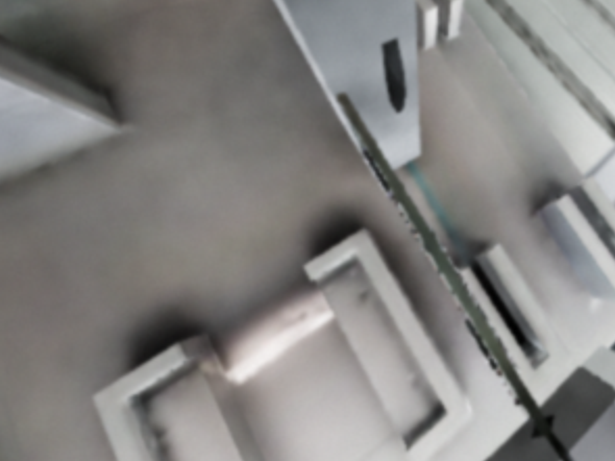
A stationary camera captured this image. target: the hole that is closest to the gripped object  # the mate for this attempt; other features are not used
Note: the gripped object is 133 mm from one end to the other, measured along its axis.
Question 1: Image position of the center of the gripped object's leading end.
[354, 124]

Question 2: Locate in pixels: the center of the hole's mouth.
[396, 82]

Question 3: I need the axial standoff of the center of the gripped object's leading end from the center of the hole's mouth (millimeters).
1.5

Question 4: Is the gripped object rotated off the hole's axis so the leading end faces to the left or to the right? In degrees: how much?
0°

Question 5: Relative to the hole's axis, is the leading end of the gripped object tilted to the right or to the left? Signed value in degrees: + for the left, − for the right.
0

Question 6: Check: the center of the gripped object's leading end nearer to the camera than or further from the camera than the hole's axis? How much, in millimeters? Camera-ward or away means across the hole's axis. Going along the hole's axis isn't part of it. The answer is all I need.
5.0 mm further

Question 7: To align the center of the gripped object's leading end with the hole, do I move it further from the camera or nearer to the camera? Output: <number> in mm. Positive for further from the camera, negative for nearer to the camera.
-5.0

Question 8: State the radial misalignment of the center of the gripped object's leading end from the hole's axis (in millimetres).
12.1
